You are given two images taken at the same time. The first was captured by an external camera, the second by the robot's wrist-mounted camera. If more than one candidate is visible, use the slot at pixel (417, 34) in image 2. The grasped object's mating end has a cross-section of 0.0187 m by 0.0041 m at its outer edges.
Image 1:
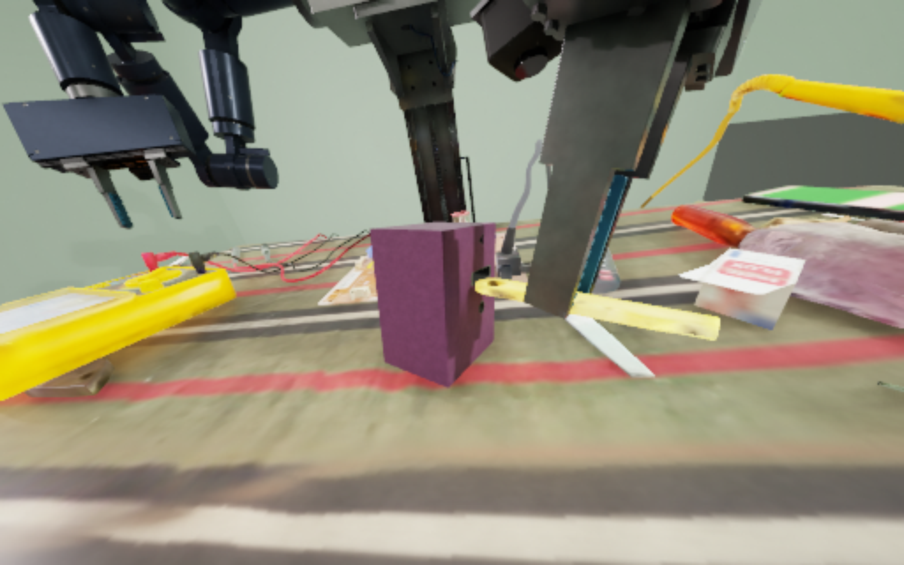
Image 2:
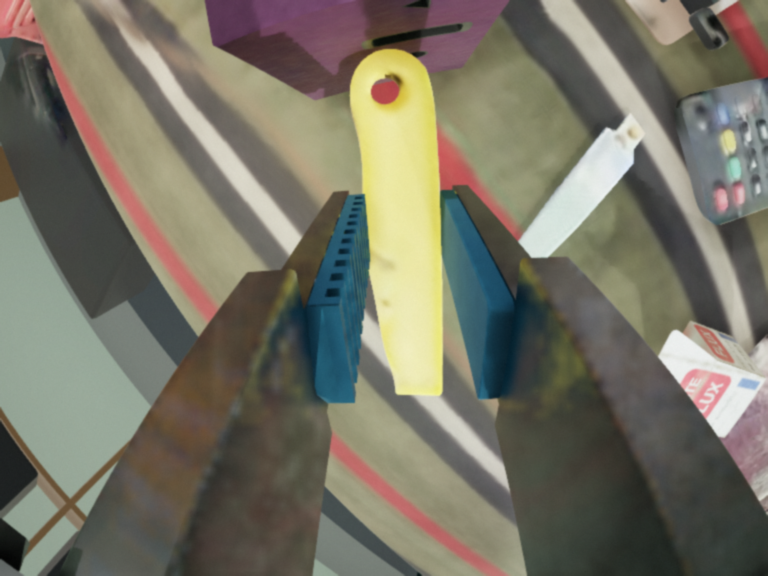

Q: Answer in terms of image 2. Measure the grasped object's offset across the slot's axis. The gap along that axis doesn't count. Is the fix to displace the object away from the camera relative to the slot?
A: No
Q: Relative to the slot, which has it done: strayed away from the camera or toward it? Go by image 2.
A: away
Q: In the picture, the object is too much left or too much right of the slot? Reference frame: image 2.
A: Too much left
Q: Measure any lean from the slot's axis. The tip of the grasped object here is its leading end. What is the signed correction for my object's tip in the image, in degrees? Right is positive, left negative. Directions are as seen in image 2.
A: -8°
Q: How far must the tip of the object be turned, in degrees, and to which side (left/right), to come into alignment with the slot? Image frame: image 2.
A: 8 degrees, left
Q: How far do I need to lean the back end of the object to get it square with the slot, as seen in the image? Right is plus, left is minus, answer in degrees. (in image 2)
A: 8°
